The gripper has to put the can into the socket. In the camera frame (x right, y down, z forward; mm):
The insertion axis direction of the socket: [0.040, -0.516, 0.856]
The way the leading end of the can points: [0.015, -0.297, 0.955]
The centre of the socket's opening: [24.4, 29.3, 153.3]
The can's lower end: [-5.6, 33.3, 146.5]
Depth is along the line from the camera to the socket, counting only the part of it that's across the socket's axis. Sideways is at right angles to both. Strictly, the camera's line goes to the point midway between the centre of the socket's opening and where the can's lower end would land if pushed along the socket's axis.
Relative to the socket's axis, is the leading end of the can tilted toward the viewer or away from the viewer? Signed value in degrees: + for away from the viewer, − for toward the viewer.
14
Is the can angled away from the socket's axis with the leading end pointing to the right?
No
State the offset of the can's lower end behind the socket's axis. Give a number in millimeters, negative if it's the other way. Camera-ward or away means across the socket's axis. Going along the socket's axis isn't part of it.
-1.5
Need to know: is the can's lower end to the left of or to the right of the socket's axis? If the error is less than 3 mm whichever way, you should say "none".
Left
